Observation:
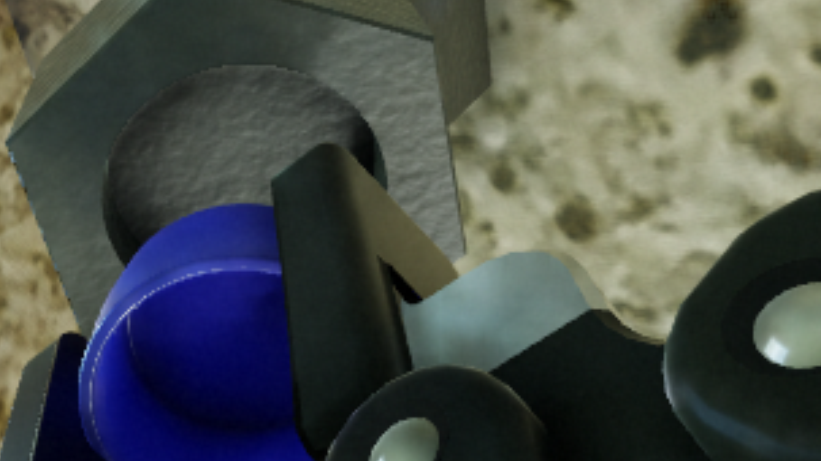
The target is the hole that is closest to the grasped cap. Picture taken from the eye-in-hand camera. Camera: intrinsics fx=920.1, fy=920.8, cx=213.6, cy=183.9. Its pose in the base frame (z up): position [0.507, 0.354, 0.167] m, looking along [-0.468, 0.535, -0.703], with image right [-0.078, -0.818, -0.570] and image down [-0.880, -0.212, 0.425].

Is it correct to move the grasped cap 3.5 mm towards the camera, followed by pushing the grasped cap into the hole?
No. Swing the grasped cap's tail end 3° right and 4° away from the camera, pivoting on its leading end. Then make that move, and push it straight in.

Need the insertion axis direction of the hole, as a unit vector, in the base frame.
[-0.01, 0.58, -0.81]

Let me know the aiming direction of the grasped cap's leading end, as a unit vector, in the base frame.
[-0.08, 0.54, -0.84]

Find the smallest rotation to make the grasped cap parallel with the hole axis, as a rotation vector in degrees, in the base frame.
[3, -3, -2]

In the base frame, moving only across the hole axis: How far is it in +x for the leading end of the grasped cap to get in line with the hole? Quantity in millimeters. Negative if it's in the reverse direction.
3.6

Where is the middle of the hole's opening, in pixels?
(244, 202)

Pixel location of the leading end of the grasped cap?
(244, 319)

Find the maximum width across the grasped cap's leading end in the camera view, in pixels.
261 px

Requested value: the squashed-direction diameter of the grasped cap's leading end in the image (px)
228 px

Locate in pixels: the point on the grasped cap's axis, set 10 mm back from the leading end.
(243, 374)

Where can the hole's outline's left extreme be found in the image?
(99, 214)

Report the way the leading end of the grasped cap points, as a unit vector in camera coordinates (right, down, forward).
[0.05, -0.40, 0.92]

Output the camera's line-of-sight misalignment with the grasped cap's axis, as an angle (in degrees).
32°

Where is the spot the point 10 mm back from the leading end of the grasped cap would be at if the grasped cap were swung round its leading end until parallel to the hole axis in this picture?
(249, 380)

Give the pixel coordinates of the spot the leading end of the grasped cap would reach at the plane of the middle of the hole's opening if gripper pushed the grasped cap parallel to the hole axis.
(238, 228)
